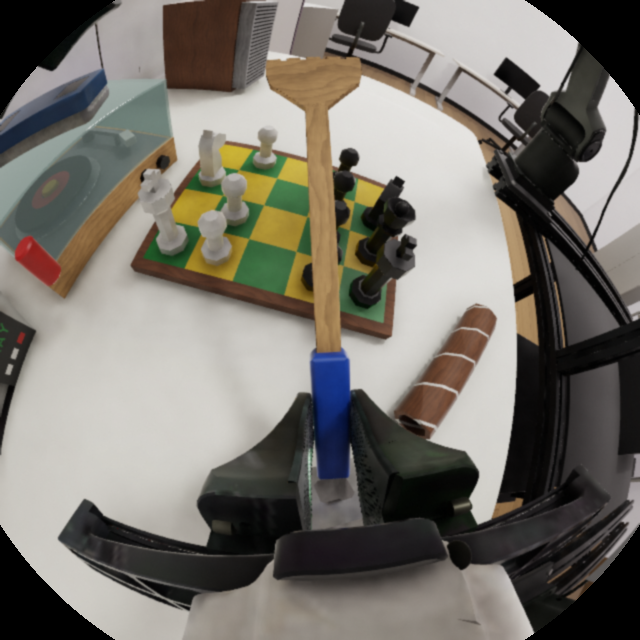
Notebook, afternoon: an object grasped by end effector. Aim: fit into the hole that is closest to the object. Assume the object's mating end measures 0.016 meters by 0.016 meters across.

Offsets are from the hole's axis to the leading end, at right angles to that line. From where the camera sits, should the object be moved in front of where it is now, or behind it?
in front

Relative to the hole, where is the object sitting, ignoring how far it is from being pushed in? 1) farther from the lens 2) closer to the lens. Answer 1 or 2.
1

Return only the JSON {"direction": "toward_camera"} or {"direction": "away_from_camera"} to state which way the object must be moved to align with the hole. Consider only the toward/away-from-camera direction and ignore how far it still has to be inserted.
{"direction": "toward_camera"}

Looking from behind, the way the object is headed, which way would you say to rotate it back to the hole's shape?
Counterclockwise.

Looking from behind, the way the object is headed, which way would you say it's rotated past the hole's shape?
Clockwise.

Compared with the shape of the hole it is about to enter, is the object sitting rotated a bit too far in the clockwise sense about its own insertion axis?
Yes
